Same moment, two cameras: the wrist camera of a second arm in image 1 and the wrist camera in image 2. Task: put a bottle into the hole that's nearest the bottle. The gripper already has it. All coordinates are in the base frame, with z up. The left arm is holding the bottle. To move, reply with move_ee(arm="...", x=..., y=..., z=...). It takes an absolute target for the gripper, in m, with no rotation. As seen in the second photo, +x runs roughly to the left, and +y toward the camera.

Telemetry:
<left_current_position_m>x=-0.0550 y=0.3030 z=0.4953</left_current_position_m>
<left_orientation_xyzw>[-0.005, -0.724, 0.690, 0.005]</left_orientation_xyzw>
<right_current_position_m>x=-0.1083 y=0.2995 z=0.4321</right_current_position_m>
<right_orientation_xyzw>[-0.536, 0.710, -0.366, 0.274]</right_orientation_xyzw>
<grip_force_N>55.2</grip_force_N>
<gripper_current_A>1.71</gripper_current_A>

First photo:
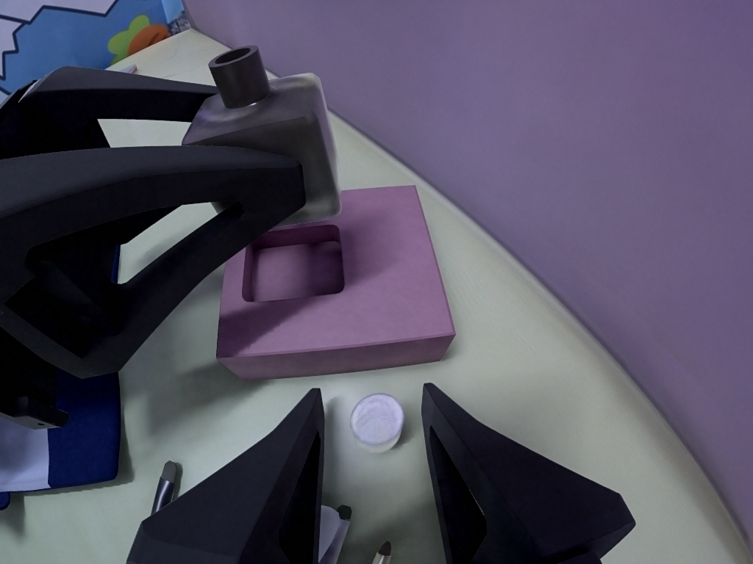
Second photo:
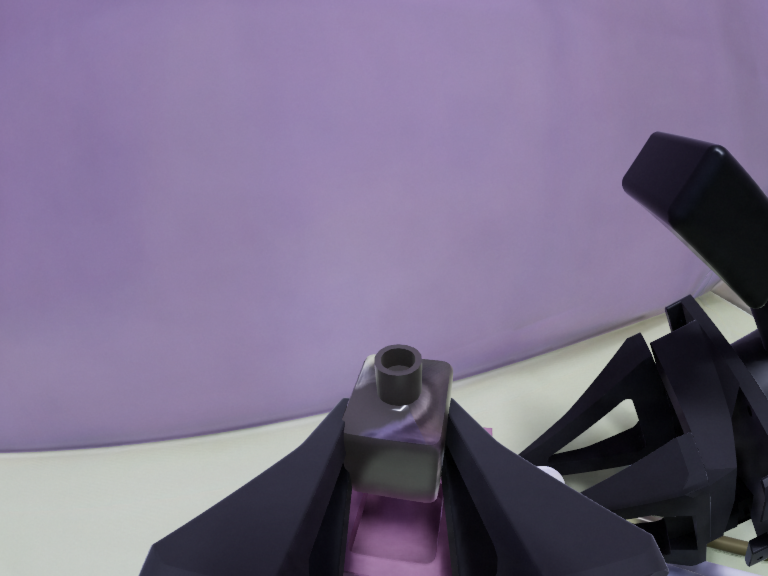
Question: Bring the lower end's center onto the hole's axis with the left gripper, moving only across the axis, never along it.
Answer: move_ee(arm="left", x=-0.0548, y=0.3071, z=0.4953)
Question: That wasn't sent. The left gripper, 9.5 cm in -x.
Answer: move_ee(arm="left", x=-0.1500, y=0.3030, z=0.4953)
